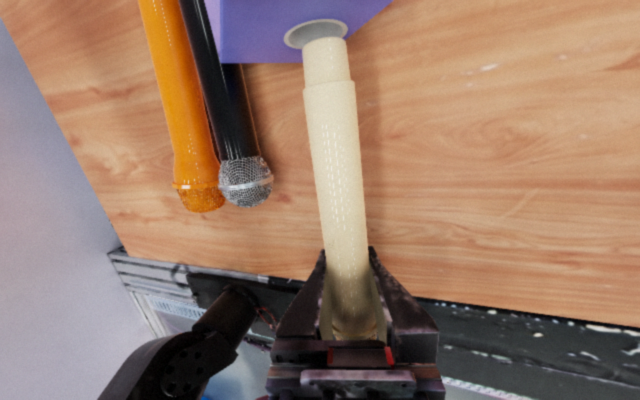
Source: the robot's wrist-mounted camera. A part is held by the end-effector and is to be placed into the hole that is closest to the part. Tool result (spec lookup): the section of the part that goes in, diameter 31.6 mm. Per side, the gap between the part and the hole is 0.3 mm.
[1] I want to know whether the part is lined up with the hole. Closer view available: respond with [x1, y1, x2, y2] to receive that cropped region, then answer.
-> [200, 0, 470, 270]
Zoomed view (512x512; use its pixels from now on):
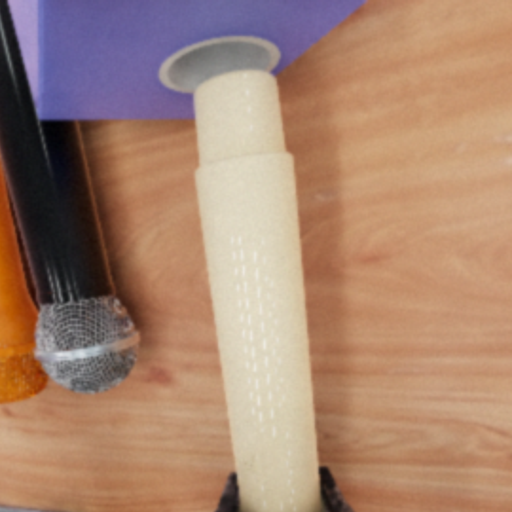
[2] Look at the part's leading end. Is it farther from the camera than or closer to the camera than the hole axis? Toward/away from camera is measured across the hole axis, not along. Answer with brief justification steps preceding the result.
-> Leading end at x=234, y=87, hole at x=219, y=68
Gap along the axis ≈ 7.3 mm
Pushed straight in, it lands at x=231, y=57
Its miss has a component of 9.3 px closer to the camera
Scale that way ≈ 1.47 px/mm
Offset = 9.3 / 1.47 = 6.3 mm
=> Closer
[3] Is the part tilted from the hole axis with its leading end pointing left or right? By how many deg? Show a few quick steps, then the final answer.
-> Leading end at x=234, y=87
50 mm back along its center line: x=253, y=260
If it were straight, that would be at x=252, y=260
The difference has a component of 0.8 px right
At about 2.92 px/mm, that's 0.8 / 2.92 = 0.3 mm
Its tail end leans asin(0.3 / 50) = 0° that way
=> 0°
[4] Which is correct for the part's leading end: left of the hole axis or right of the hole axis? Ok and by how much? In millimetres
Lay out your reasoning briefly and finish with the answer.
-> Leading end at x=234, y=87, hole at x=219, y=68
Gap along the axis ≈ 7.3 mm
Pushed straight in, it lands at x=231, y=57
Its miss has a component of 13.2 px right
Scale that way ≈ 3.34 px/mm
Offset = 13.2 / 3.34 = 4.0 mm
=> Right, 4.0 mm
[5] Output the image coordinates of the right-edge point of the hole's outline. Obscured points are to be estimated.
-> x=271, y=59
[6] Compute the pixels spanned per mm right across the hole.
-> 3.2
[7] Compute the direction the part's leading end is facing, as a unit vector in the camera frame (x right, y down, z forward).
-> [-0.14, -0.93, -0.34]
